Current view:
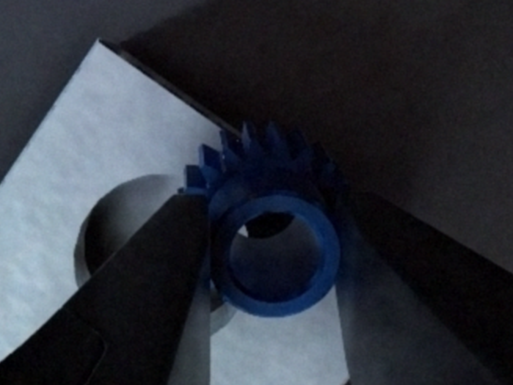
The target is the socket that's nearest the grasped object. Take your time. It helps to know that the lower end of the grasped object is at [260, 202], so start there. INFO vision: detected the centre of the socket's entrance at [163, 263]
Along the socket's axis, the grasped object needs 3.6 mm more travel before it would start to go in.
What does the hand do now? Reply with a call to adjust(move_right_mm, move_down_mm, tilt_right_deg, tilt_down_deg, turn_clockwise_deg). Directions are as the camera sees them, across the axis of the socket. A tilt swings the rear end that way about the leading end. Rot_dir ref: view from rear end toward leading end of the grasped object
adjust(-13.1, 9.1, -1, -10, 0)
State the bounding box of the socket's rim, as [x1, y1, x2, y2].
[74, 174, 252, 349]
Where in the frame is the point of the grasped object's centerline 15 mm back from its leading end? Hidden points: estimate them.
[270, 241]
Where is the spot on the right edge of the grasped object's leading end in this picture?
[344, 201]
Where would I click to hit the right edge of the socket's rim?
[253, 263]
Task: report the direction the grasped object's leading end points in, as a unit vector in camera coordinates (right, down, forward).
[-0.01, -0.33, 0.94]
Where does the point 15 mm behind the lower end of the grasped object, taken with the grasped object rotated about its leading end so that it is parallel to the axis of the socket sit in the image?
[268, 219]
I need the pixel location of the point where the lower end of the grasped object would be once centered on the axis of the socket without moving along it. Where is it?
[162, 268]
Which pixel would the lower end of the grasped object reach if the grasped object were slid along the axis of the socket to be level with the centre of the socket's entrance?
[258, 198]
